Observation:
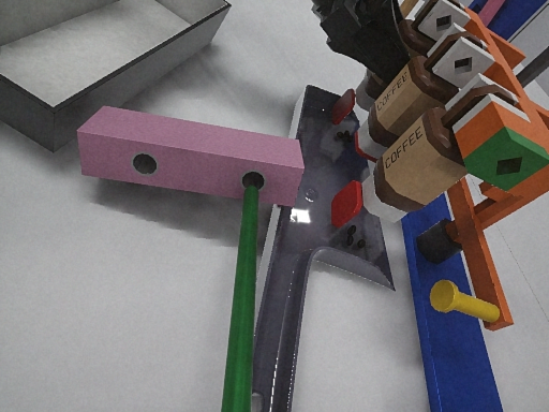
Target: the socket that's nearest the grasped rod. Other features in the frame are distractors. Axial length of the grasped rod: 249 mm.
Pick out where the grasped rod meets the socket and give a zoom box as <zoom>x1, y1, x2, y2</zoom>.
<zoom>190, 130, 300, 240</zoom>
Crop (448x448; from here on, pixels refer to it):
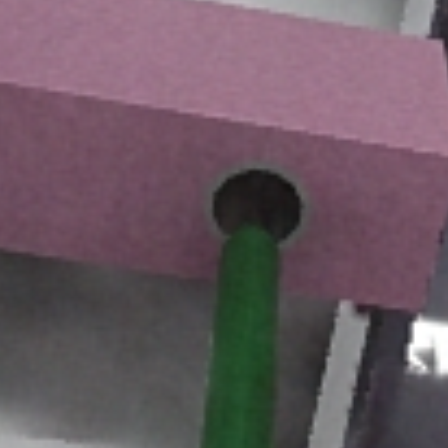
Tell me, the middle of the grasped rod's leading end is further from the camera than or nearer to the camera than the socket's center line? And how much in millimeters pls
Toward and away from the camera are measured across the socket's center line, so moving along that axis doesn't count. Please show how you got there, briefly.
Leading end at (252, 230), socket at (257, 208)
Gap along the axis ≈ 1.4 mm
Pushed straight in, it lands at (252, 225)
Its miss has a component of 17.2 px further from the camera
Scale that way ≈ 5.66 px/mm
Offset = 17.2 / 5.66 = 3.0 mm
=> Further, 3.0 mm
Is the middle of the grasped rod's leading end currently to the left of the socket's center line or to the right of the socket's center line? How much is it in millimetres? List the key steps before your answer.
Leading end at (252, 230), socket at (257, 208)
Gap along the axis ≈ 1.4 mm
Pushed straight in, it lands at (252, 225)
Its miss has a component of 3.9 px to the left
Scale that way ≈ 6.58 px/mm
Offset = 3.9 / 6.58 = 0.6 mm
=> Left, 0.6 mm
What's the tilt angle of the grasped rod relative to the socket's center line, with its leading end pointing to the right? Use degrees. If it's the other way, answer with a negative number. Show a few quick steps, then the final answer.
Leading end at (252, 230)
50 mm back along its center line: (237, 434)
If it were straight, that would be at (242, 440)
The difference has a component of 4.9 px to the left
At about 8.11 px/mm, that's 4.9 / 8.11 = 0.6 mm
Its rear end leans asin(0.6 / 50) = 1° that way, so its leading end points to the right
=> 1
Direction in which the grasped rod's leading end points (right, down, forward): [-0.02, -0.55, 0.84]
